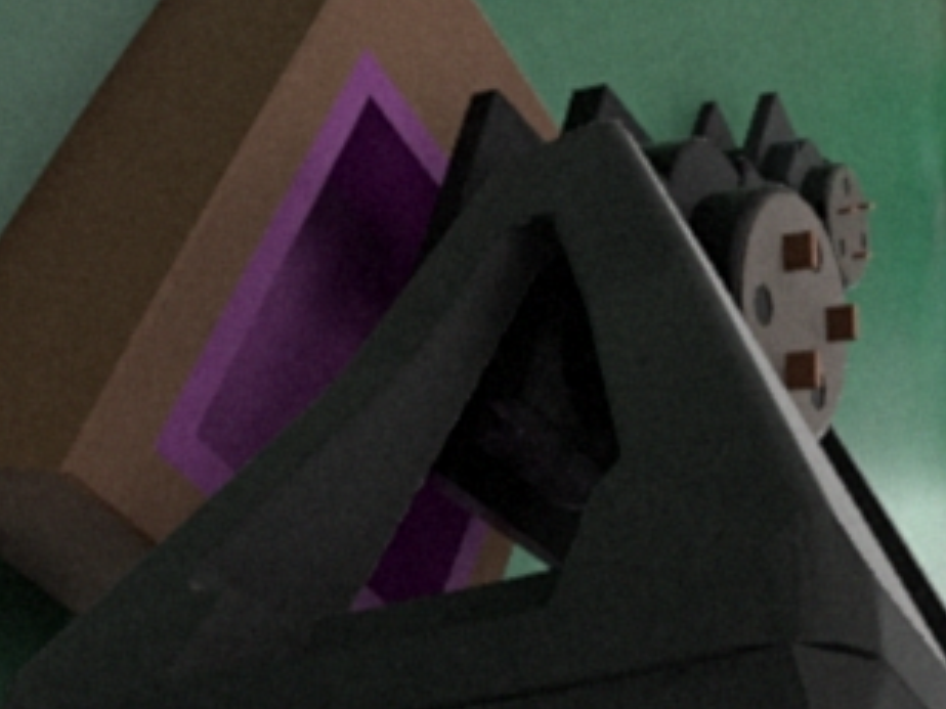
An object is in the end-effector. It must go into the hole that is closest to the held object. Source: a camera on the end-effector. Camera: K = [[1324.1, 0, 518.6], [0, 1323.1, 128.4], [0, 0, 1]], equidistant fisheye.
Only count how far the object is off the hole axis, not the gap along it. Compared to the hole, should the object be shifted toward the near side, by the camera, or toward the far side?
Toward the near side, 11.4 mm.
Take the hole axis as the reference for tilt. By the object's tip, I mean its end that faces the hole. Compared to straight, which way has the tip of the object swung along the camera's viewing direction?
Away from the camera
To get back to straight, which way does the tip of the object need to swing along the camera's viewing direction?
Toward the camera
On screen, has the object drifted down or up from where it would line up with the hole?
Up
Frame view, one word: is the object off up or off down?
up
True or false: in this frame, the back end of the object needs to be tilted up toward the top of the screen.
False
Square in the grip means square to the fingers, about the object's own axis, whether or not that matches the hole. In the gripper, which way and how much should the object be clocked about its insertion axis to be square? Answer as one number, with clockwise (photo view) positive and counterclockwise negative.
6°
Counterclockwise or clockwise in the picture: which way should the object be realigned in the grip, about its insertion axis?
clockwise
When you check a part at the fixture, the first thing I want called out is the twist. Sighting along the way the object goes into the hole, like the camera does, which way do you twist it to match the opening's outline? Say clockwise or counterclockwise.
clockwise
